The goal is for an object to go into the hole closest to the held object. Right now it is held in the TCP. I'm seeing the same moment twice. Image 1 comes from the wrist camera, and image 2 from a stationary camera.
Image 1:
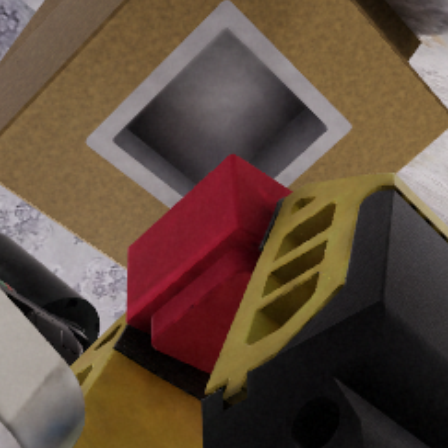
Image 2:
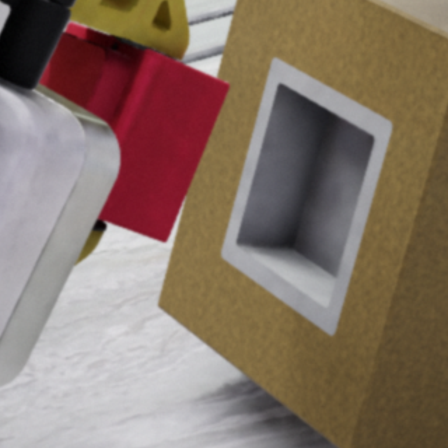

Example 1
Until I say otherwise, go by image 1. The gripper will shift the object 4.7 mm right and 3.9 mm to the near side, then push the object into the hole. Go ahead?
No. Tilt the object's rear end 10 degrees right and 8 degrees to the near side, pivoting on its leading end. Twist it 7 degrees clockwise, as seen from its rear end. Then make that move, and push it straight in.

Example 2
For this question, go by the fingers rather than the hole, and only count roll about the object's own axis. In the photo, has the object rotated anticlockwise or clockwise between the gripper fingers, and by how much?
It has rotated 6° anticlockwise between the fingers.

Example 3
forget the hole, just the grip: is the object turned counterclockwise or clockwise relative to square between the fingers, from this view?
counterclockwise
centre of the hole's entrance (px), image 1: [223, 134]
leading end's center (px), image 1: [239, 239]
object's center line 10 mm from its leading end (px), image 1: [242, 276]
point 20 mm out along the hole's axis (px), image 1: [240, 178]
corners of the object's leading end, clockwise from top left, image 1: [125, 248], [232, 151], [351, 229], [245, 310]
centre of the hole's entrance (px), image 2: [302, 193]
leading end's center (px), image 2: [157, 146]
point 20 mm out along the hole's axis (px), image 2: [218, 185]
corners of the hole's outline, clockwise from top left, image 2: [278, 81], [375, 137], [327, 309], [235, 244]
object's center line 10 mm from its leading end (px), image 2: [114, 129]
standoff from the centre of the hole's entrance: 34.7 mm
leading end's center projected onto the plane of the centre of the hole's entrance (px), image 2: [306, 162]
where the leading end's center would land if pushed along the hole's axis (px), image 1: [209, 155]
